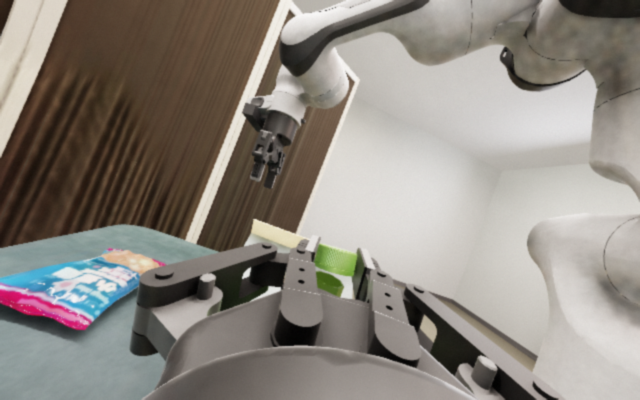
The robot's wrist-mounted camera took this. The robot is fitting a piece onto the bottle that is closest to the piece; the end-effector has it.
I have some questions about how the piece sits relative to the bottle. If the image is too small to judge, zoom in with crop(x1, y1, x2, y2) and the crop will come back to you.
crop(280, 220, 380, 320)
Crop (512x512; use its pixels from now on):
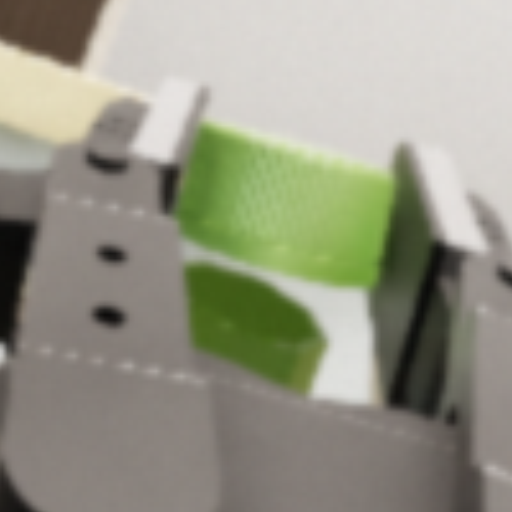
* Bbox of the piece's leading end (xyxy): [171, 223, 375, 290]
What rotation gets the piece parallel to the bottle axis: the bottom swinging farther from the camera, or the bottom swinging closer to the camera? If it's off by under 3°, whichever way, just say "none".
Farther
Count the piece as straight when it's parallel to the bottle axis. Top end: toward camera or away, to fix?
toward
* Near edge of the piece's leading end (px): [263, 269]
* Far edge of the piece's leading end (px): [278, 242]
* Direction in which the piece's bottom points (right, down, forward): [-0.26, 0.95, -0.17]
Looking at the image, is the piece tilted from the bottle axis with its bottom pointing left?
No
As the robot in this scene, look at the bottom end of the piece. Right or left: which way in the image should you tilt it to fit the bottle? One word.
left
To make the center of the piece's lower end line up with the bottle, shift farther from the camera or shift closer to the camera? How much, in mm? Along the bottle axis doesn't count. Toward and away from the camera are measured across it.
Closer, 1.7 mm
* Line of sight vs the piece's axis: 82.2°
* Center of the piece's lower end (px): [271, 254]
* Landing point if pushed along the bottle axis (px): [253, 300]
